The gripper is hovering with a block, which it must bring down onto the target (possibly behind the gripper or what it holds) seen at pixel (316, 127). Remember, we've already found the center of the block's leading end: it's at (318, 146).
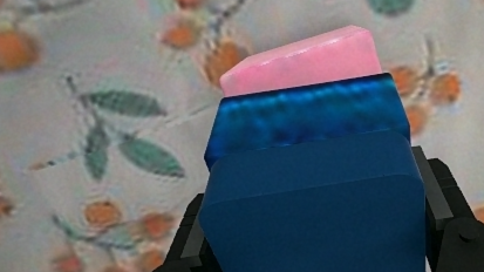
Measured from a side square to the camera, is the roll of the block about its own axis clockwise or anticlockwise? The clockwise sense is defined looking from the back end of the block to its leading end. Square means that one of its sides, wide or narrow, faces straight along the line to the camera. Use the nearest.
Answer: Anticlockwise

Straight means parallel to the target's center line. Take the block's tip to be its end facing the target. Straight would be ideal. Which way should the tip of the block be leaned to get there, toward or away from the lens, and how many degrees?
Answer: Away from the lens, 21°

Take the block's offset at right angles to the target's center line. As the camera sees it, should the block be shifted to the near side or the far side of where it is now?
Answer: the near side

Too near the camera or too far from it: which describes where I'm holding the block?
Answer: Too far from it.

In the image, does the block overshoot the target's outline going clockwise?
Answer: Yes.
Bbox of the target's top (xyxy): [215, 30, 411, 219]
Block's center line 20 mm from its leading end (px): (321, 183)
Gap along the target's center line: 15.1 mm
